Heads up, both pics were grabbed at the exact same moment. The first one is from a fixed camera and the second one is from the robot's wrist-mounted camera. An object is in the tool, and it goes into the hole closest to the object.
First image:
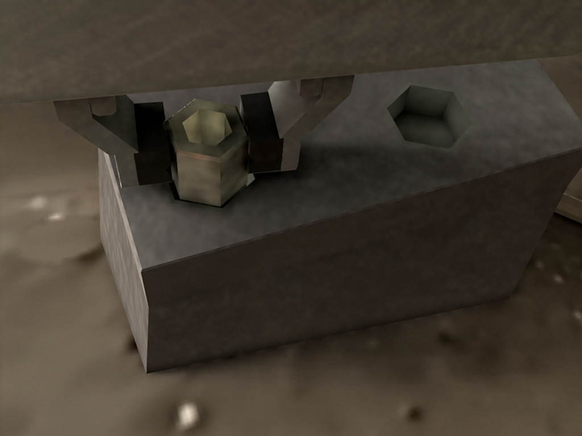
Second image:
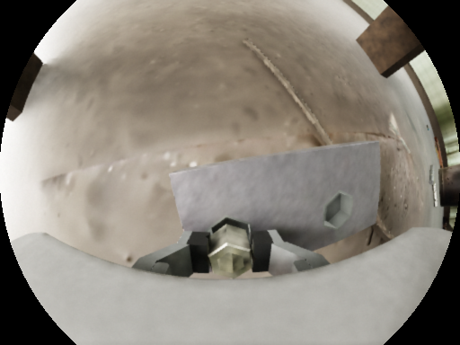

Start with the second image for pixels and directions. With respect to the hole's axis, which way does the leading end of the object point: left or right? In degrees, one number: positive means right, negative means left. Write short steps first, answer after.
Leading end at (229, 241)
20 mm back along its center line: (230, 261)
If it were straight, that would be at (230, 261)
The difference has a component of 0.4 px right
At about 2.03 px/mm, that's 0.4 / 2.03 = 0.2 mm
Its back end leans asin(0.2 / 20) = 1° that way, so its leading end points left
Final answer: -1

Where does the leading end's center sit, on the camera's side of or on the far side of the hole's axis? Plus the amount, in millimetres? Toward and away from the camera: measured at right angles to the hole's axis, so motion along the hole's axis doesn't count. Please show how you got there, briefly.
The second image: leading end at (229, 241), hole at (230, 237)
The first image: leading end at (208, 174), hole at (208, 170)
Let g be the gap along the axis, d the offset away from the second image's camera, and s the offset to the right in the second image
s ≈ -0.3 mm
In the second image it looks 2.0 mm out along the axis: 0.52 g + 0.85 d = 2.0
In the first image it looks -1.3 mm out along the axis: 0.58 g - 0.81 d + 0.1 s = -1.3
Solving: g = 0.6 mm, d = 2.0 mm
Final answer: far side, 2.0 mm

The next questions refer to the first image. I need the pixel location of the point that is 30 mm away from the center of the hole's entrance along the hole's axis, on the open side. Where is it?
(206, 105)

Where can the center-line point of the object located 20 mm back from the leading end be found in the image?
(207, 132)

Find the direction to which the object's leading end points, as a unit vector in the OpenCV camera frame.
[-0.09, 0.54, 0.83]

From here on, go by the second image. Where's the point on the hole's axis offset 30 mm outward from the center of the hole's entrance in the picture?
(231, 271)

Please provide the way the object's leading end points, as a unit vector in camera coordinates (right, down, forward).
[-0.02, -0.11, 0.99]

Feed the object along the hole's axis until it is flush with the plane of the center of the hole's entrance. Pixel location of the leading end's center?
(229, 240)

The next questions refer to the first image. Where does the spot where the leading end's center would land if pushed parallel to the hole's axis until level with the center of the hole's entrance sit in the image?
(208, 176)
